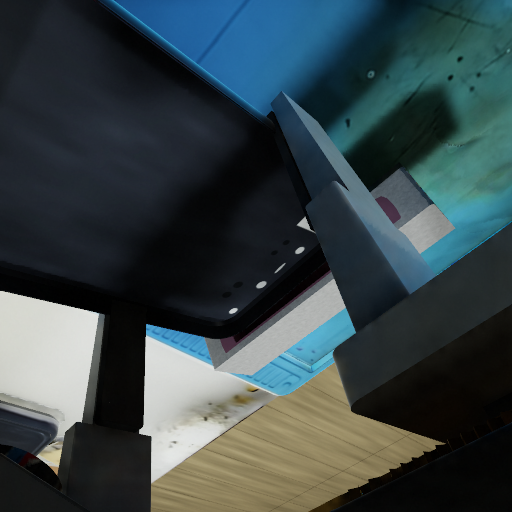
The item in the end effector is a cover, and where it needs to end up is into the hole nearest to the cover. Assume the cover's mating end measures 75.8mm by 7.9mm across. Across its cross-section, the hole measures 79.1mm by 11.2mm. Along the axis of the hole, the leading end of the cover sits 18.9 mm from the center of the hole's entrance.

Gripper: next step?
Swing the cover's rear end 5 degrees toward the camera, pivoting on its leading end. Shift the cover 12.7 mm away from the camera. Then guide it straight in.
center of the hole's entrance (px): (298, 279)
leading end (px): (295, 277)
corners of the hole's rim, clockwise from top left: (227, 322), (369, 206), (385, 227), (235, 343)
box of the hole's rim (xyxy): [227, 206, 385, 343]
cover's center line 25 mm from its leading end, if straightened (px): (250, 257)
